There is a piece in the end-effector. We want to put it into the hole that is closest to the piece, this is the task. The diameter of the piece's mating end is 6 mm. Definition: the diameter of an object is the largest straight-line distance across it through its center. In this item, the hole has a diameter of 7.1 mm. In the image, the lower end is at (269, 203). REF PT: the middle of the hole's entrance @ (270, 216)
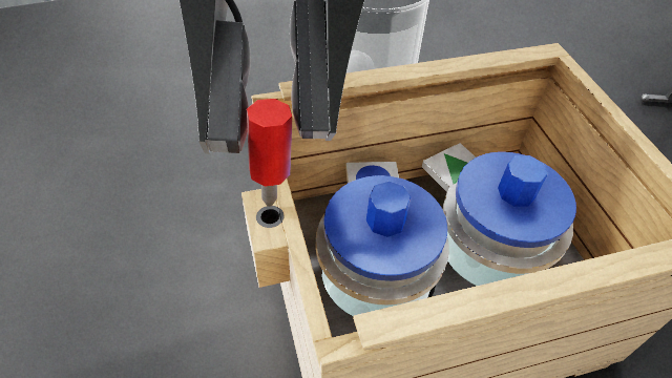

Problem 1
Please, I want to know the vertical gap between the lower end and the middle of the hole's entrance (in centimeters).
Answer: 0.3
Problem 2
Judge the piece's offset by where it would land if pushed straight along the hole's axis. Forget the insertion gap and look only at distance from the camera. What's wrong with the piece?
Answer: Too far from the camera.
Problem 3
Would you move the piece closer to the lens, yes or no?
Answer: Yes
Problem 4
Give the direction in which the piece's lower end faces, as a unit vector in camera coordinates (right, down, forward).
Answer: [-0.10, 0.67, 0.74]
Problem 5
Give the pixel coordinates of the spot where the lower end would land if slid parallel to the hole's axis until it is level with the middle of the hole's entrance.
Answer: (269, 208)
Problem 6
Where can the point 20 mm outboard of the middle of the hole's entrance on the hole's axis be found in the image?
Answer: (266, 182)
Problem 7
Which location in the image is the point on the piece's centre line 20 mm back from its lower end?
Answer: (269, 168)
